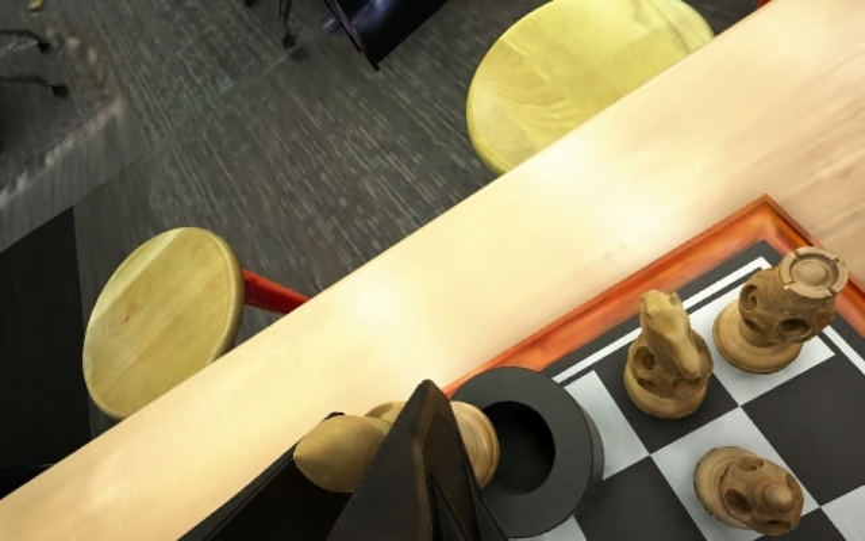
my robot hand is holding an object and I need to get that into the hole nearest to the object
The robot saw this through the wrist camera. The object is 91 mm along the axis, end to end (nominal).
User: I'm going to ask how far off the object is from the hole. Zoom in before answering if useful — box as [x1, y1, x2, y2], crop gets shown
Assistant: [180, 81, 640, 541]
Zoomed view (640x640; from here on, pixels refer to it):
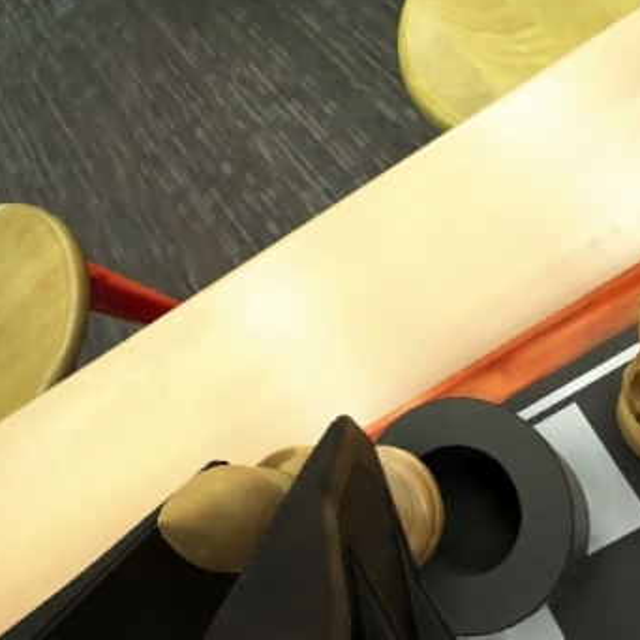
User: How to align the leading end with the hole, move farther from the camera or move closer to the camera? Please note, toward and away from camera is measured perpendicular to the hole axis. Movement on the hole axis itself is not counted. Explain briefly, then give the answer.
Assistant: Leading end at (383, 510), hole at (456, 509)
Gap along the axis ≈ 13.2 mm
Pushed straight in, it lands at (399, 512)
Its miss has a component of 56.2 px farther from the camera
Scale that way ≈ 3.84 px/mm
Offset = 56.2 / 3.84 = 14.6 mm
Answer: Closer
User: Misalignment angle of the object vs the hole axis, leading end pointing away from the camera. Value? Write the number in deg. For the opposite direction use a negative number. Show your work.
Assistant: If it were straight, the object would be seen about 19° from end-on
It's seen about 18° from end-on
Its tail end leans 19 - 18 = 1° closer to the camera, so its leading end points farther from the camera
Answer: 1
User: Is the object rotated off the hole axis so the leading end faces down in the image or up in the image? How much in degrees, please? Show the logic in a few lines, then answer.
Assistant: Leading end at (383, 510)
50 mm back along its center line: (294, 519)
If it were straight, that would be at (290, 498)
The difference has a component of 19.4 px down in the image
At about 6.04 px/mm, that's 19.4 / 6.04 = 3.2 mm
Its tail end leans asin(3.2 / 50) = 4° that way, so its leading end points up in the image
Answer: 4° up
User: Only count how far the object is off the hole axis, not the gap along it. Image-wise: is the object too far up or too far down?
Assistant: Too far down
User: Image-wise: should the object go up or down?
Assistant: Up
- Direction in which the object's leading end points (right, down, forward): [0.35, 0.29, 0.89]
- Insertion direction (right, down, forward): [0.37, 0.35, 0.86]
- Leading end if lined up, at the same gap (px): (443, 506)
